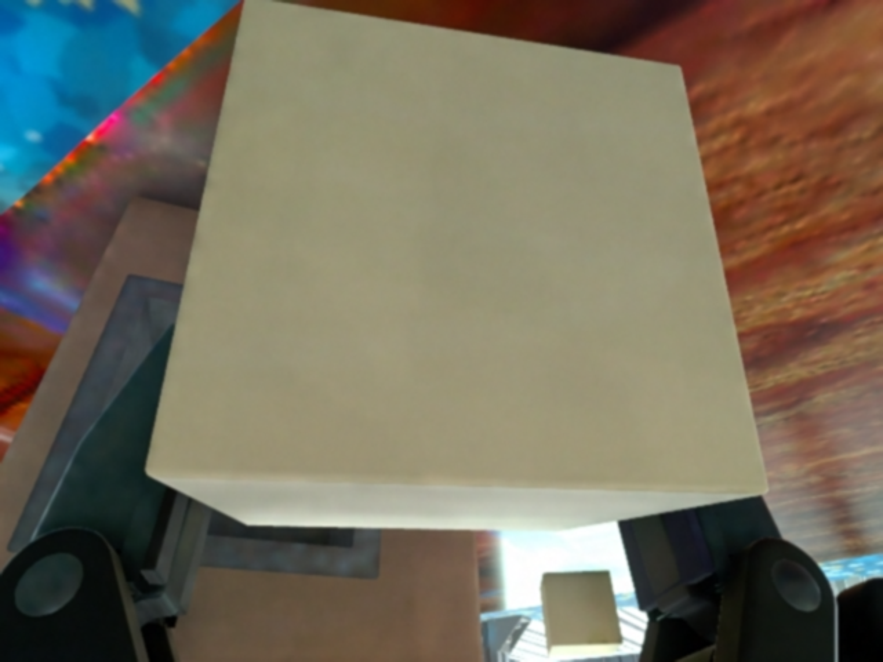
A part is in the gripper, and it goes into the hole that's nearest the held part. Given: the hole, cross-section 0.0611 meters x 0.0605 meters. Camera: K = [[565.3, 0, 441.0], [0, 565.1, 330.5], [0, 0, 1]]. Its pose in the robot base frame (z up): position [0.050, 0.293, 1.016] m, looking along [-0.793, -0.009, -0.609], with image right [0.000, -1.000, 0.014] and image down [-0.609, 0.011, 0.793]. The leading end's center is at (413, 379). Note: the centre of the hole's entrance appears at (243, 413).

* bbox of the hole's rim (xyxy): [57, 296, 369, 548]
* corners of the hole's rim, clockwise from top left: (147, 296), (369, 339), (353, 548), (57, 521)
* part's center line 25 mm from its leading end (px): (431, 334)
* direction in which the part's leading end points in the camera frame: [-0.17, 0.38, 0.91]
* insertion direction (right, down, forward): [-0.34, 0.58, 0.74]
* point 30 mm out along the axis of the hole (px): (254, 346)
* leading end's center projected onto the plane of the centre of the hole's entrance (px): (369, 454)
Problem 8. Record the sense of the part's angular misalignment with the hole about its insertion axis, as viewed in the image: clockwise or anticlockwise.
anticlockwise
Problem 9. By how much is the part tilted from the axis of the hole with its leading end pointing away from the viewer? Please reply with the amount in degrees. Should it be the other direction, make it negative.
16.3
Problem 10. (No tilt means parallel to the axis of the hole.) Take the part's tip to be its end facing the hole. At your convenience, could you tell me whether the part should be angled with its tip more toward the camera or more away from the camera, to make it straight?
Toward
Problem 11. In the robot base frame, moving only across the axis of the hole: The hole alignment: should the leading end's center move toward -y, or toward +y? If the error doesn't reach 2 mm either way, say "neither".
+y
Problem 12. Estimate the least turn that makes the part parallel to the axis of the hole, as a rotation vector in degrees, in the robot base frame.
[5, 14, -10]
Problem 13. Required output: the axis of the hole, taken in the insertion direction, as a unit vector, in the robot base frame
[-0.94, 0.34, 0.00]
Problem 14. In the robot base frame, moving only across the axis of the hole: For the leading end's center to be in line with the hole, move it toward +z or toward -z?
-z
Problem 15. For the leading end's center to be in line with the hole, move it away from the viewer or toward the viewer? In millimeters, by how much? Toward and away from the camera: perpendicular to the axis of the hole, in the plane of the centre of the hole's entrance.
0.0 mm
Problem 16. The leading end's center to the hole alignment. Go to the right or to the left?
left
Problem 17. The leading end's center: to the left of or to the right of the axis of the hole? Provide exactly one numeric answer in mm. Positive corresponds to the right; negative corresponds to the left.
33.4
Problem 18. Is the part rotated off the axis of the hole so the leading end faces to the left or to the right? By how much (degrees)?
6.7 deg right
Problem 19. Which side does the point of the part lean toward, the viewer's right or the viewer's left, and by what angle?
The viewer's right, 6.7°
